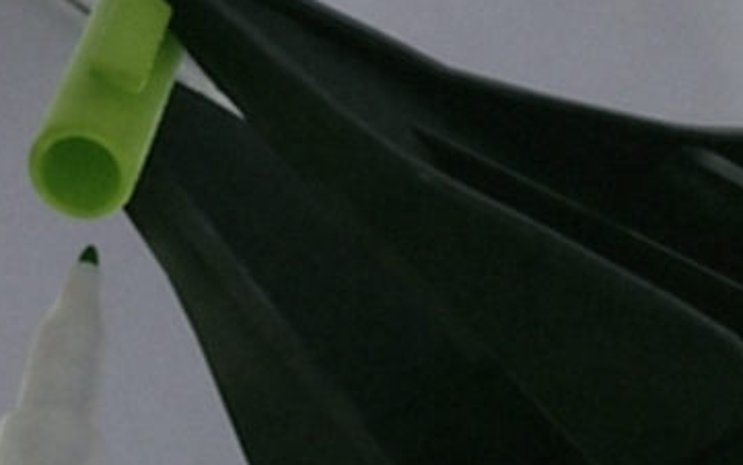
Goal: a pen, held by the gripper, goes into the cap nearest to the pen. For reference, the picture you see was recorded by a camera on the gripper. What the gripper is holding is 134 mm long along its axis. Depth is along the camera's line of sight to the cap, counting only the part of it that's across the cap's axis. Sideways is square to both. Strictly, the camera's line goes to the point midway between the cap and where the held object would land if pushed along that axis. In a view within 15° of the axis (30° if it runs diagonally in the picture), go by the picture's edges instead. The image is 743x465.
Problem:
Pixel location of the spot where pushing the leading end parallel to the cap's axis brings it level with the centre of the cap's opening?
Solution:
[95, 235]
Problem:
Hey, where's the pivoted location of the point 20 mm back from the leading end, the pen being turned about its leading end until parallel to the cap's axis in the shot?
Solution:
[47, 361]
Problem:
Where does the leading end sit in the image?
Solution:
[91, 245]
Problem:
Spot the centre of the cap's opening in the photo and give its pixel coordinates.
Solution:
[80, 173]
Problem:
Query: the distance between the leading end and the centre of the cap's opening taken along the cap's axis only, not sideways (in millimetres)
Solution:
2 mm
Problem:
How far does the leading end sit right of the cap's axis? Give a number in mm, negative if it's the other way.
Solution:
4
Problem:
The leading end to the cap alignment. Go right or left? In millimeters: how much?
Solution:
left, 4 mm
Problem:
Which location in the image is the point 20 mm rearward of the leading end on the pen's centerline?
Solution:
[58, 403]
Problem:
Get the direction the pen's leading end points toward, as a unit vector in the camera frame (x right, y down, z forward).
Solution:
[0.13, -0.86, 0.49]
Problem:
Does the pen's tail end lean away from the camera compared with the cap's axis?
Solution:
yes
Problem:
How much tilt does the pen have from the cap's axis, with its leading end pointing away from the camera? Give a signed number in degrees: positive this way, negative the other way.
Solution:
-15.7
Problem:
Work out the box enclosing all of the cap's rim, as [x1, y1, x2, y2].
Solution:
[40, 136, 120, 208]
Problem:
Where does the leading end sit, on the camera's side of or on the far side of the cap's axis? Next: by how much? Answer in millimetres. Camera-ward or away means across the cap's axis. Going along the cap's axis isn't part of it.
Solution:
far side, 6 mm
